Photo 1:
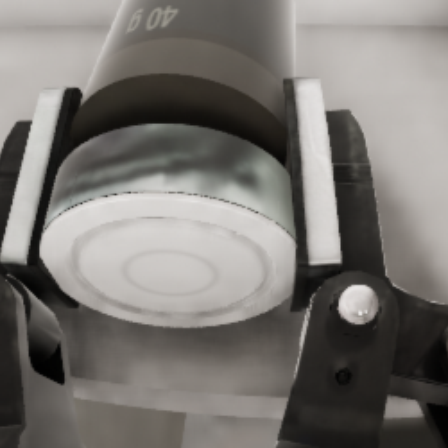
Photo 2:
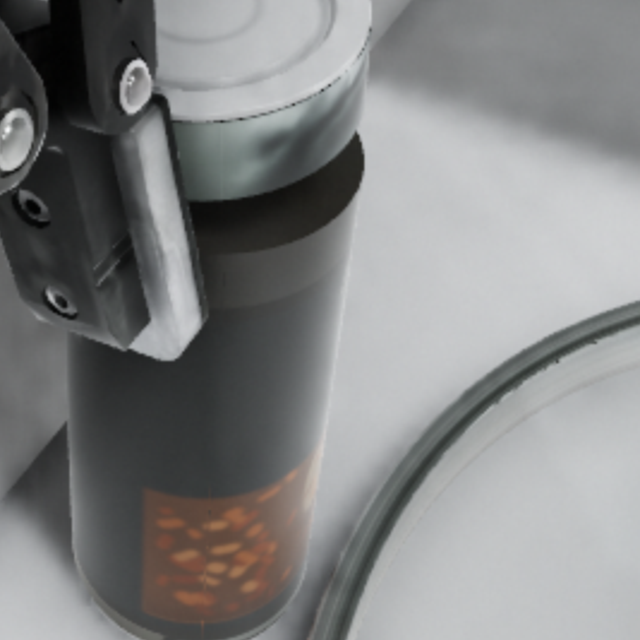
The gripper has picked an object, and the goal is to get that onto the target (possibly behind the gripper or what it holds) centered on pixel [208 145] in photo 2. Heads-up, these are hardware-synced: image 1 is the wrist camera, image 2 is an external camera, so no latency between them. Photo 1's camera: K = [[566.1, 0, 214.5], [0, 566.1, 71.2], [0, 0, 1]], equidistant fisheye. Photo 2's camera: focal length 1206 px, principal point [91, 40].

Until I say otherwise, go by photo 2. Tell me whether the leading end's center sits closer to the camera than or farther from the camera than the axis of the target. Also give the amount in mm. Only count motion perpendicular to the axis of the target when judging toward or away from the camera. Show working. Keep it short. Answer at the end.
Photo 2: leading end at [203, 86], target at [208, 145]
Photo 1: leading end at [175, 207], target at [181, 161]
Let g be the gap along the axis, d the offset away from photo 2's camera, and s the offset to the right in photo 2
s ≈ -1.0 mm
In photo 2 it looks 7.4 mm out along the axis: 0.78 g + 0.63 d = 7.4
In photo 1 it looks 0.5 mm across the axis (right is positive): -0.75 d - 0.66 s = 0.5
Solving: g = 9.3 mm, d = 0.2 mm
Answer: Farther, 0.2 mm

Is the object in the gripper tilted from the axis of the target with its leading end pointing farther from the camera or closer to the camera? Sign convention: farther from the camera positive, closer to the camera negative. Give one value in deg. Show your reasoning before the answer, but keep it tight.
If it were straight, the object would be seen about 54° from end-on
It's seen about 50° from end-on
Its tail end leans 54 - 50 = 4° closer to the camera, so its leading end points farther from the camera
Answer: 4

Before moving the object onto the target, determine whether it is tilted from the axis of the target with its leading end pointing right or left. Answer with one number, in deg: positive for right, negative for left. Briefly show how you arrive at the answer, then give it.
Leading end at [203, 86]
10 mm back along its center line: [201, 23]
If it were straight, that would be at [206, 20]
The difference has a component of 4.9 px left
At about 8.2 px/mm, that's 4.9 / 8.2 = 0.6 mm
Its tail end leans asin(0.6 / 10) = 3° that way, so its leading end points right
Answer: 3

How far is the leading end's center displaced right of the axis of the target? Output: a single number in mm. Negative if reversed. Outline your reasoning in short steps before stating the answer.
Leading end at [203, 86], target at [208, 145]
Gap along the axis ≈ 9.3 mm
Pushed straight on, it lands at [201, 143]
Its miss has a component of 7.5 px left
Scale that way ≈ 7.64 px/mm
Offset = 7.5 / 7.64 = 1.0 mm
Answer: -1.0
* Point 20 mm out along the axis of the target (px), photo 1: [162, 258]
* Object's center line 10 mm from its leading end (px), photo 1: [171, 259]
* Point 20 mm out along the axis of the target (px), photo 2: [214, 17]
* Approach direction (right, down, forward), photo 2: [0.02, 0.83, 0.56]
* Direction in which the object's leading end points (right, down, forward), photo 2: [0.08, 0.79, 0.61]
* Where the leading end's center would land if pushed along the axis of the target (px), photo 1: [183, 165]
